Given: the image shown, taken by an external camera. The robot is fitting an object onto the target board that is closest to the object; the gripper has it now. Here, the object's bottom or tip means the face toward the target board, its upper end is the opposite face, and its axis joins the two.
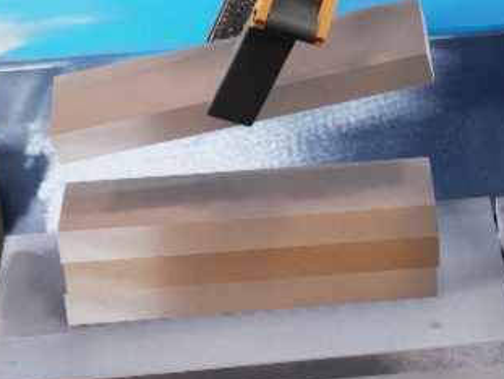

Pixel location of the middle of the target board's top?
(248, 193)
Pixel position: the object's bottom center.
(246, 93)
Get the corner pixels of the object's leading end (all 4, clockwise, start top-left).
(65, 104), (425, 24), (434, 82), (60, 165)
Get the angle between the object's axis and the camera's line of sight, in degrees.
54
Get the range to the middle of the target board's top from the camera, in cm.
99.2 cm
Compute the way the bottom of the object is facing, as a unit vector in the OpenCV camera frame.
[0.17, 0.79, 0.59]
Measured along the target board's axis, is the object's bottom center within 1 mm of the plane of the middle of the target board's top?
No
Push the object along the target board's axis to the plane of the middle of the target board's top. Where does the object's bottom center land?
(254, 188)
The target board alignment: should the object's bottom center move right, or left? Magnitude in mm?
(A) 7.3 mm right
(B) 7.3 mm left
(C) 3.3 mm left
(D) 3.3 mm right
C
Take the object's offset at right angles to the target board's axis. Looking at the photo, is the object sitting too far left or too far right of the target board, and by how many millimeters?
Too far right, 3.3 mm
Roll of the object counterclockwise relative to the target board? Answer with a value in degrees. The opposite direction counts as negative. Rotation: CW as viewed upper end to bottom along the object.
0
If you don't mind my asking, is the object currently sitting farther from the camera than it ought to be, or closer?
farther
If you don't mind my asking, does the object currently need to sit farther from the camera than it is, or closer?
closer
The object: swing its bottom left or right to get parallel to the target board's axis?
Left
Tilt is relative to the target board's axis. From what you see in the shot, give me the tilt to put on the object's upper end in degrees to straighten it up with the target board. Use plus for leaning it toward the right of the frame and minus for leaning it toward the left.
11°
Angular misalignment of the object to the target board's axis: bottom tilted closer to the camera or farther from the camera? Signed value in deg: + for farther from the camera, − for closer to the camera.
+9
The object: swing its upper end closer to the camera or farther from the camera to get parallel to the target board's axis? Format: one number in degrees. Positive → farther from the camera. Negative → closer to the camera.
+9
